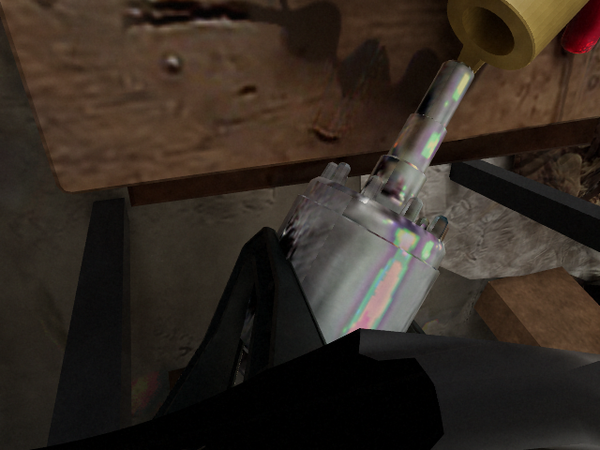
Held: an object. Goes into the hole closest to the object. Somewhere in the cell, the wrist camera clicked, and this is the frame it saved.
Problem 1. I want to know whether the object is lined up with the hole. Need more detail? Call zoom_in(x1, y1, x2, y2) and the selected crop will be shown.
zoom_in(290, 0, 570, 280)
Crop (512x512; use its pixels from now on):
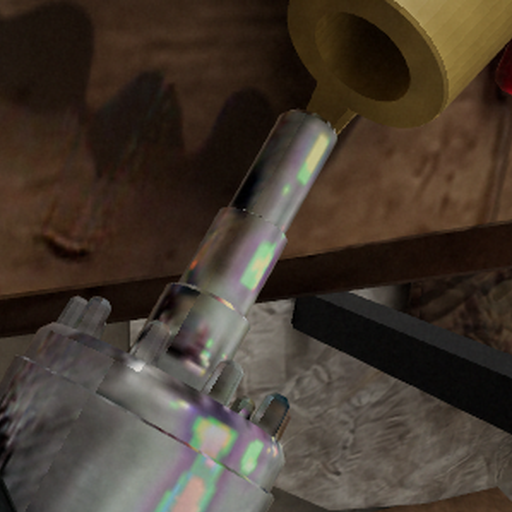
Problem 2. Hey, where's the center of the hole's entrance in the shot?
[361, 58]
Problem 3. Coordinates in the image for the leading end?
[310, 125]
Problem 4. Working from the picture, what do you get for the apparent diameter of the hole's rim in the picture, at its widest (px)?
114
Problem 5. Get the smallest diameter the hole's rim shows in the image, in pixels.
65
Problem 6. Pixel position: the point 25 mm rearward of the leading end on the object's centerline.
[242, 245]
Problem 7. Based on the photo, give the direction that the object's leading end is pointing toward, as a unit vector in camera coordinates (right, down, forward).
[0.49, -0.87, -0.04]
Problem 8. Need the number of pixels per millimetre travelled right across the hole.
5.8
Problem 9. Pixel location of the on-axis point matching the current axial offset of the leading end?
[319, 103]
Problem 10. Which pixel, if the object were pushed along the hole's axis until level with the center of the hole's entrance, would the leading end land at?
[348, 83]
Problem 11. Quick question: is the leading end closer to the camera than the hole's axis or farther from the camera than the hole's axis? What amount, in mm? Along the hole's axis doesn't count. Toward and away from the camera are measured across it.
8.6 mm farther
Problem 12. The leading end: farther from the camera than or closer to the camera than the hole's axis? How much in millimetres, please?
8.6 mm farther
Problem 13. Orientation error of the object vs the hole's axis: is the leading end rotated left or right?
Left
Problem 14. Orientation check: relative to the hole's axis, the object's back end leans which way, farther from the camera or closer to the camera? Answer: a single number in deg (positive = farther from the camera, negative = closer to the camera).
-2
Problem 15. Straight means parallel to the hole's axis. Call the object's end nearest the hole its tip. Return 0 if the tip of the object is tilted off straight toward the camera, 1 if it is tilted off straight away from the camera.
1
